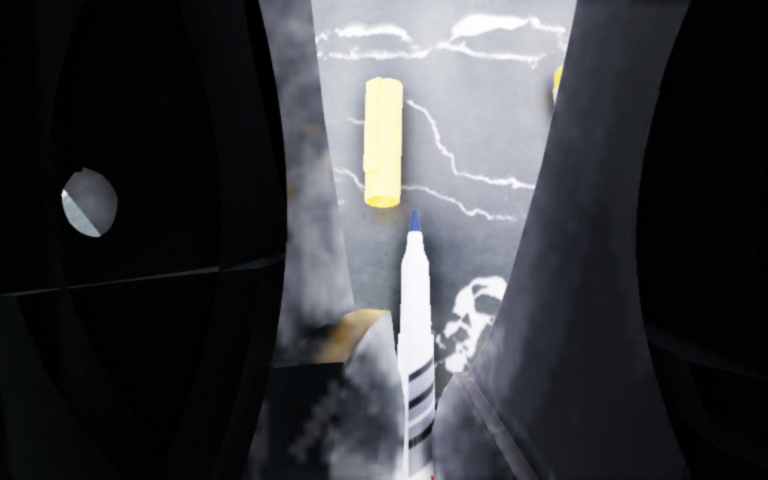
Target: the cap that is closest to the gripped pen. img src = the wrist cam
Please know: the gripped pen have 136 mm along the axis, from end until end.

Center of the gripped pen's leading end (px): (414, 209)
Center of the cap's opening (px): (382, 202)
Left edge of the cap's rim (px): (367, 202)
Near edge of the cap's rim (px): (381, 196)
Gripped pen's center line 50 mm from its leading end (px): (415, 384)
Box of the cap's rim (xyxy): [367, 196, 397, 206]
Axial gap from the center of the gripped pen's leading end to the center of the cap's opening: 1.9 mm
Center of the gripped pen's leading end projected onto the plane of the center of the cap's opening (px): (414, 203)

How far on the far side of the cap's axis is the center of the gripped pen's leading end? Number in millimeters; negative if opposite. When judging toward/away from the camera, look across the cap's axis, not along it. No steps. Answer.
+1.2

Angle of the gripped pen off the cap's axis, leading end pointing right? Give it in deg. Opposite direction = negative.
0

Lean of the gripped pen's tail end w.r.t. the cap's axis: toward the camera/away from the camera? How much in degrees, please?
Toward, 1°

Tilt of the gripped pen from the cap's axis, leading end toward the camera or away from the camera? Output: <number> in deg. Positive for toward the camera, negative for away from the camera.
-1
